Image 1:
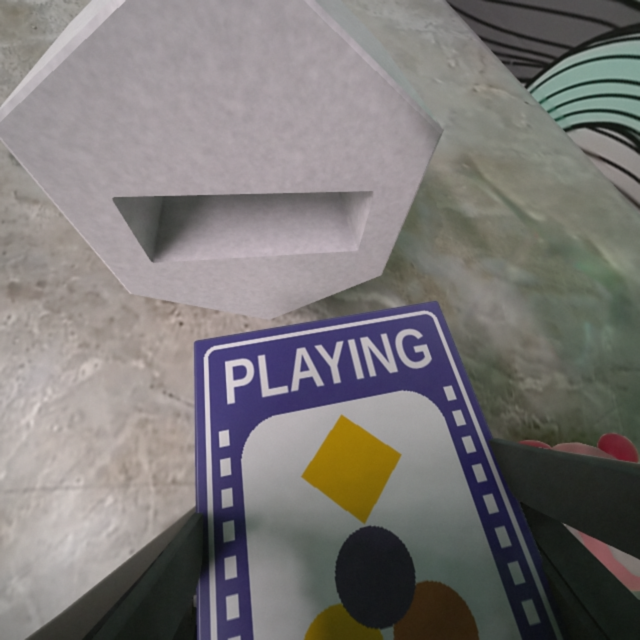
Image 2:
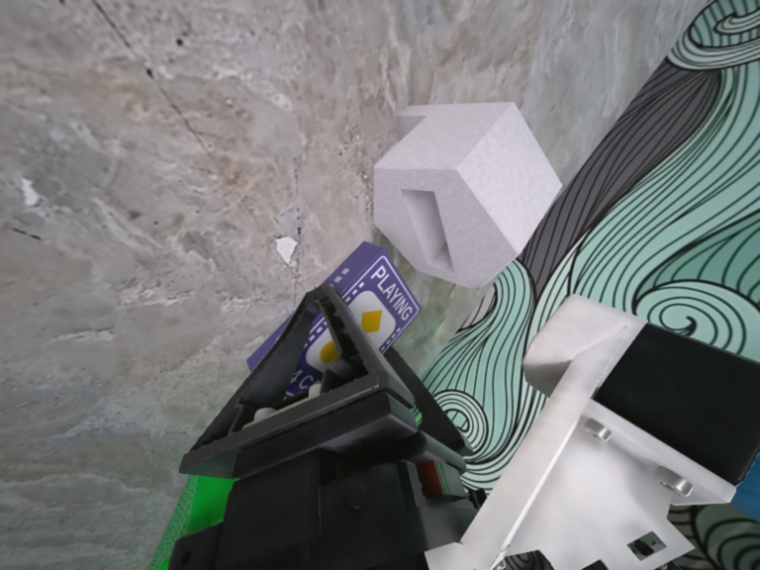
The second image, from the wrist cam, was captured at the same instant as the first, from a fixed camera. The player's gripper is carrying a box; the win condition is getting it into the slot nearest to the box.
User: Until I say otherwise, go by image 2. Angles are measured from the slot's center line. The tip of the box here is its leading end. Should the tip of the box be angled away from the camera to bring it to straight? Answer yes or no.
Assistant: yes
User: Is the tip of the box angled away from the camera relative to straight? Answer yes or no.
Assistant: no
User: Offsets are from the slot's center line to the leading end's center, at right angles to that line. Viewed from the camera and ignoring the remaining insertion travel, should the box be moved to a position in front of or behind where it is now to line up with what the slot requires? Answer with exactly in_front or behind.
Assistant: in_front
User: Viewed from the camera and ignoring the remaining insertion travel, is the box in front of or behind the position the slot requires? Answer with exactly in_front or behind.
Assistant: behind
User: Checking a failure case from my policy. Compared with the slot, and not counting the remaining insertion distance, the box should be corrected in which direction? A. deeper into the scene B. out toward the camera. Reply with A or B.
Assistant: B
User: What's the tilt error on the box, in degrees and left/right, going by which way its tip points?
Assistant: 3° right
